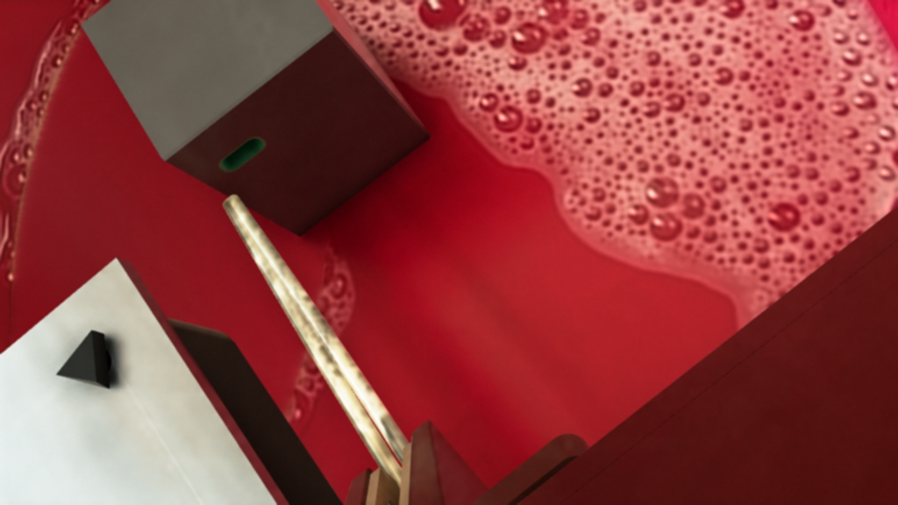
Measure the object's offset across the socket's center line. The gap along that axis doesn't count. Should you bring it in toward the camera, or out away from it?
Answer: In toward the camera

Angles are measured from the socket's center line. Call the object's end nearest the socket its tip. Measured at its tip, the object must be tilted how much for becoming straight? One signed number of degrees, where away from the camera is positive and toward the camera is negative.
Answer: -7°

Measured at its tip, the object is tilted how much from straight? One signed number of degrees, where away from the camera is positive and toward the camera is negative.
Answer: +7°

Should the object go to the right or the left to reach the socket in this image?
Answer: The right

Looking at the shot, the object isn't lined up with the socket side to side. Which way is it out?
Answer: Left
